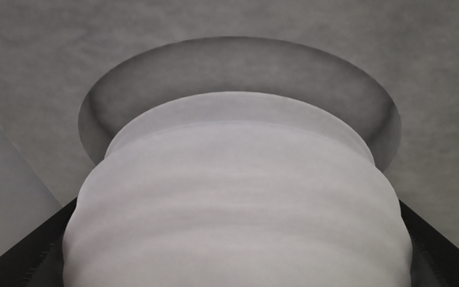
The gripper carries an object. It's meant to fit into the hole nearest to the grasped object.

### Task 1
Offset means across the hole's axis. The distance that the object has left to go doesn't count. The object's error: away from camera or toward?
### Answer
Away from the camera.

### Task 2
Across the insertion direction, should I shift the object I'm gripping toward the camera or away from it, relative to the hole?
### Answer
I should shift it toward the camera.

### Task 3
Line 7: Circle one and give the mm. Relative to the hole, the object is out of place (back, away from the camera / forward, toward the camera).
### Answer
Back, away from the camera, 4.7 mm

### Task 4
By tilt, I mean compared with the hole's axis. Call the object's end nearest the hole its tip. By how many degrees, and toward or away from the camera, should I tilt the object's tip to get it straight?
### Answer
5.3 degrees, toward the camera.

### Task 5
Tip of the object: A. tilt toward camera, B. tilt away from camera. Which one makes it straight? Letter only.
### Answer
A
